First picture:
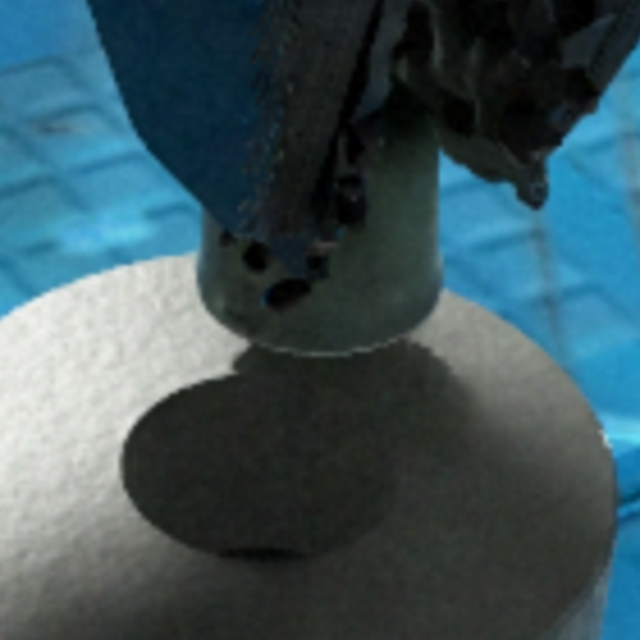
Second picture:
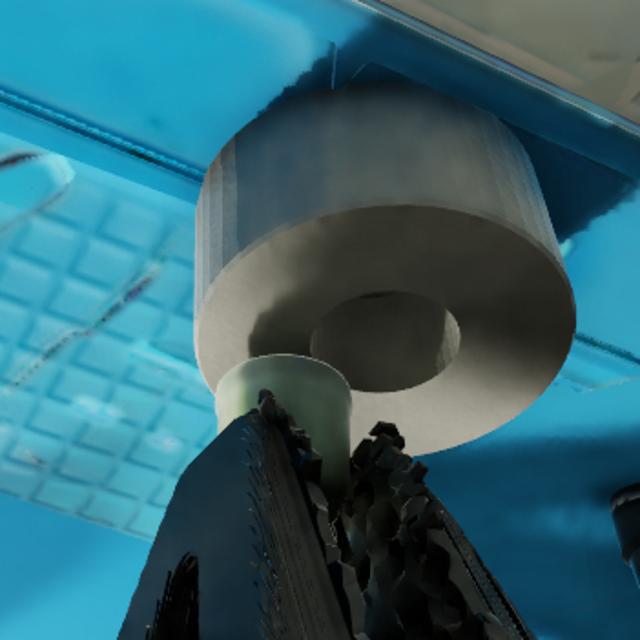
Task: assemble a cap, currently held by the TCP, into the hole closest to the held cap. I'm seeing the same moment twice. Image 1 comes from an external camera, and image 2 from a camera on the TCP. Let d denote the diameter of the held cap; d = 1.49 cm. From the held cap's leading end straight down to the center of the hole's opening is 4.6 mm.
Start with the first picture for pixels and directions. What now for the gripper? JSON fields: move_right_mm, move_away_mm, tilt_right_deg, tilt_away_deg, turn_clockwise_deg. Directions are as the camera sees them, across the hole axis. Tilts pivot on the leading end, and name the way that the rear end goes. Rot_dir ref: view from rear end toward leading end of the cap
{"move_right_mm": -3.0, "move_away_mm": -11.3, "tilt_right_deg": 2, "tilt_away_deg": -4, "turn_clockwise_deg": 0}
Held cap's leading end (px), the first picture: (320, 283)
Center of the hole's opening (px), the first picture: (263, 463)
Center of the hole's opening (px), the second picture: (384, 343)
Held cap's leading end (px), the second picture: (283, 396)
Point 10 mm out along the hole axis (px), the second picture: (395, 418)
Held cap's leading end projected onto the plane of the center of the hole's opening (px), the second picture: (281, 363)
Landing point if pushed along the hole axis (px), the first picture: (317, 343)
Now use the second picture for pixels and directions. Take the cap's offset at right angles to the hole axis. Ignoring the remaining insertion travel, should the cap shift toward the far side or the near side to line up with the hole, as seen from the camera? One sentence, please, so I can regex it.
It should shift toward the near side.
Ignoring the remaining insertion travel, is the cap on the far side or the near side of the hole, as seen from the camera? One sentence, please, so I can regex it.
It is on the far side.
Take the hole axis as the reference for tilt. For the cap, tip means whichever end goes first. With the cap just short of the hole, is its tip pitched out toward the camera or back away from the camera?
Out toward the camera
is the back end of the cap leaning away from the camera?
yes
